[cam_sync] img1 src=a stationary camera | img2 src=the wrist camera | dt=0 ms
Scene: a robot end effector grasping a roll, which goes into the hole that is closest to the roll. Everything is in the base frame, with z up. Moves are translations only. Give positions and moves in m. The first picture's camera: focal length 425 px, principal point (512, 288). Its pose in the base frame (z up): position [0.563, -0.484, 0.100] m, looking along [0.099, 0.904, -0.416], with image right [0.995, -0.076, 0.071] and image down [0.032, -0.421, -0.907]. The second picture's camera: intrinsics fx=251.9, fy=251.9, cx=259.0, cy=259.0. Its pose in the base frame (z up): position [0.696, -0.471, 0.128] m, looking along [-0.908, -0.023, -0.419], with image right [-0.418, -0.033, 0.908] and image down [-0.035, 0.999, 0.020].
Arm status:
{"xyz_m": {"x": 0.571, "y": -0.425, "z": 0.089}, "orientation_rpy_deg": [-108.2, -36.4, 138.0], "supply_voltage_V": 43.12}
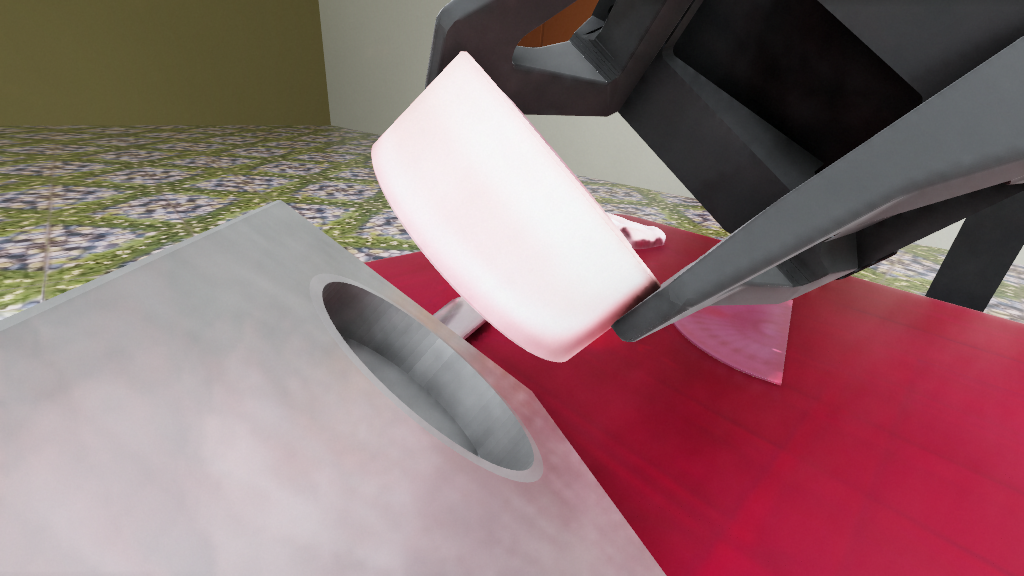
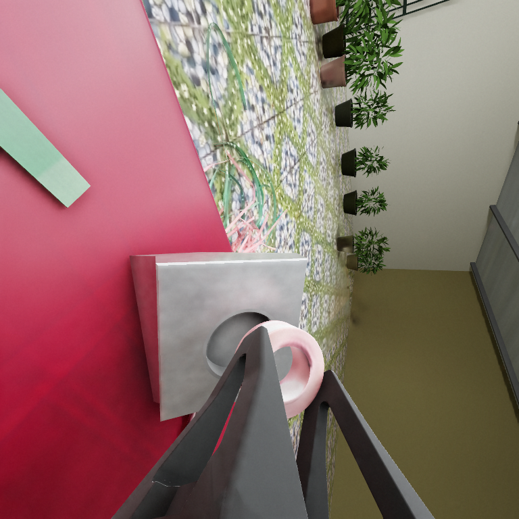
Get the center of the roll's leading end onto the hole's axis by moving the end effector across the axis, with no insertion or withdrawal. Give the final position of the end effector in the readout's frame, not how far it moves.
{"x": 0.577, "y": -0.422, "z": 0.083}
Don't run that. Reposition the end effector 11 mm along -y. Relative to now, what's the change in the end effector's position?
{"x": 0.000, "y": -0.011, "z": 0.000}
